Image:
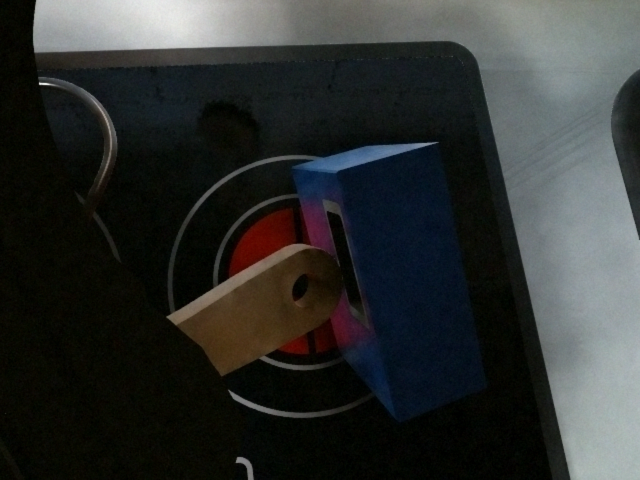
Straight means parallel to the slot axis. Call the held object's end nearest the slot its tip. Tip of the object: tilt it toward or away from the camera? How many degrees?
Toward, 16°
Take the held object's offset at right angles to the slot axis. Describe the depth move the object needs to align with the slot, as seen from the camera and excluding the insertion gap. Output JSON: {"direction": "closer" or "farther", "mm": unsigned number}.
{"direction": "closer", "mm": 2.5}
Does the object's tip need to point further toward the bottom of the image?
Yes
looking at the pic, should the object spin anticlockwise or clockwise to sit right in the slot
anticlockwise
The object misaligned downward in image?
Yes
